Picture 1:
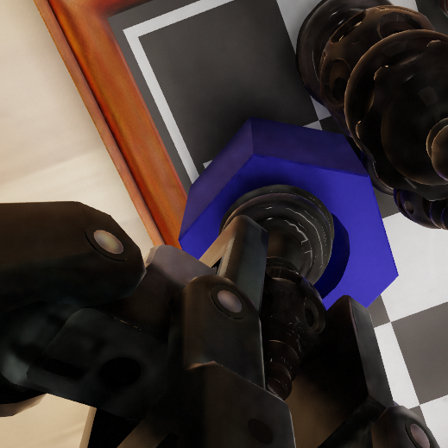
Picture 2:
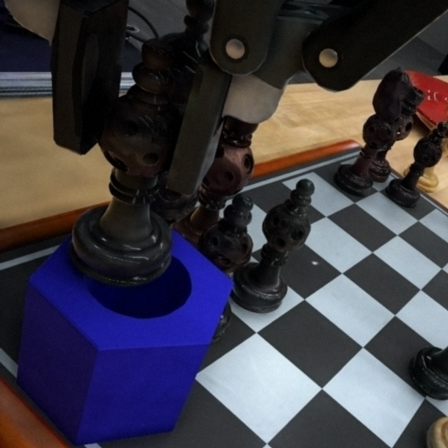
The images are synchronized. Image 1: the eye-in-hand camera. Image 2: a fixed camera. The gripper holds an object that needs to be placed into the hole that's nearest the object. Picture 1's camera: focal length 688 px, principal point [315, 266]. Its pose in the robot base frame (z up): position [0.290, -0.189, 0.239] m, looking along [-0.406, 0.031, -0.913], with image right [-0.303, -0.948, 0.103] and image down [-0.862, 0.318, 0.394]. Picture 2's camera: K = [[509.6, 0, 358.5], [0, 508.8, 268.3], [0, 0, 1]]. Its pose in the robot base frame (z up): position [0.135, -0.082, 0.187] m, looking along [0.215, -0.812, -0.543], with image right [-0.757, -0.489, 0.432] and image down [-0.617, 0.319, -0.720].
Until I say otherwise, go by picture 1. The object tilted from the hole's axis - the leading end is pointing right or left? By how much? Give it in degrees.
Right, 4°

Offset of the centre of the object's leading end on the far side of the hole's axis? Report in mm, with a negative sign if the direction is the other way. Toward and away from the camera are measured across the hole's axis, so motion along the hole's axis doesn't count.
-8

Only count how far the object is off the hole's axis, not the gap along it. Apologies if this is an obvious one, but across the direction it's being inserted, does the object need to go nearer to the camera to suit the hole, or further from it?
further
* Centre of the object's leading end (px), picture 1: [278, 238]
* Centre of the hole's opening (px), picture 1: [291, 259]
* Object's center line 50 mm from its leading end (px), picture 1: [273, 335]
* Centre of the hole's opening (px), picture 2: [143, 280]
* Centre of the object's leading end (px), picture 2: [124, 253]
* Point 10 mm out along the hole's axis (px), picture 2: [149, 256]
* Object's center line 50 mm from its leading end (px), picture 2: [147, 111]
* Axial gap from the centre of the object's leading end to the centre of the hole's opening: 5 mm
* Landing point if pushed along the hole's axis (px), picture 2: [121, 264]
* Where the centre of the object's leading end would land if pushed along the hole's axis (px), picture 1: [277, 232]
